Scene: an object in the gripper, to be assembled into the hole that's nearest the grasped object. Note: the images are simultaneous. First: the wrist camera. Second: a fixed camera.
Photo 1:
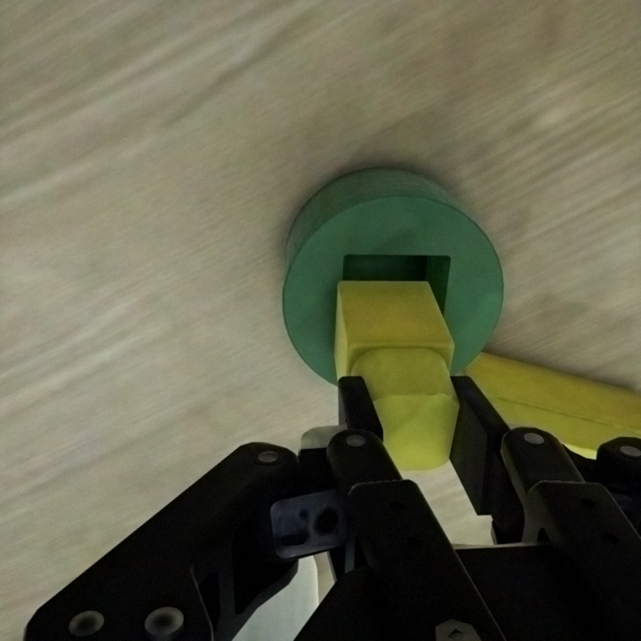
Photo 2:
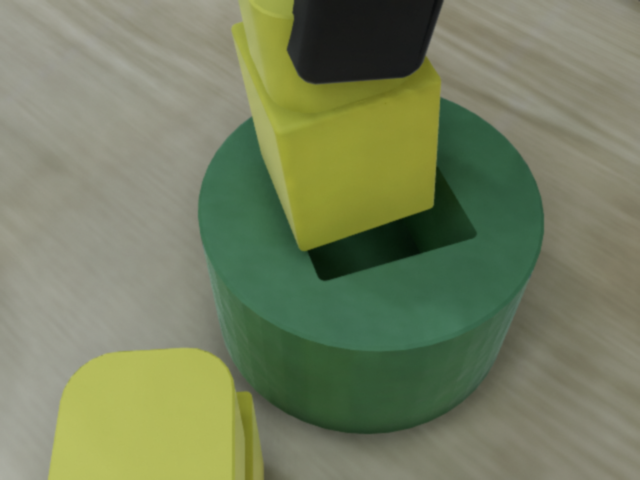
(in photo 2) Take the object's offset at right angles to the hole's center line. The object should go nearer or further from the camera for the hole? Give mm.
Nearer, 2.6 mm.

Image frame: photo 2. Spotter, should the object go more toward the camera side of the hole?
Yes

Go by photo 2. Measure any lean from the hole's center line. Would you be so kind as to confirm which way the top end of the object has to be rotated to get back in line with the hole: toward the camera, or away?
Away

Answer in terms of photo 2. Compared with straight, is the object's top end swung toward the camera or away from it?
The top end is swung toward the camera.

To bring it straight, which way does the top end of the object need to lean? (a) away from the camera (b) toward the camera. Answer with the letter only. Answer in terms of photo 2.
a

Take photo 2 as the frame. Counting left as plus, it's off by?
6.2 mm

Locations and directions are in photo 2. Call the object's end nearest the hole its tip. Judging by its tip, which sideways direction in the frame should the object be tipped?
Left

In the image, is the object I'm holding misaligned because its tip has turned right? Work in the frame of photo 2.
Yes
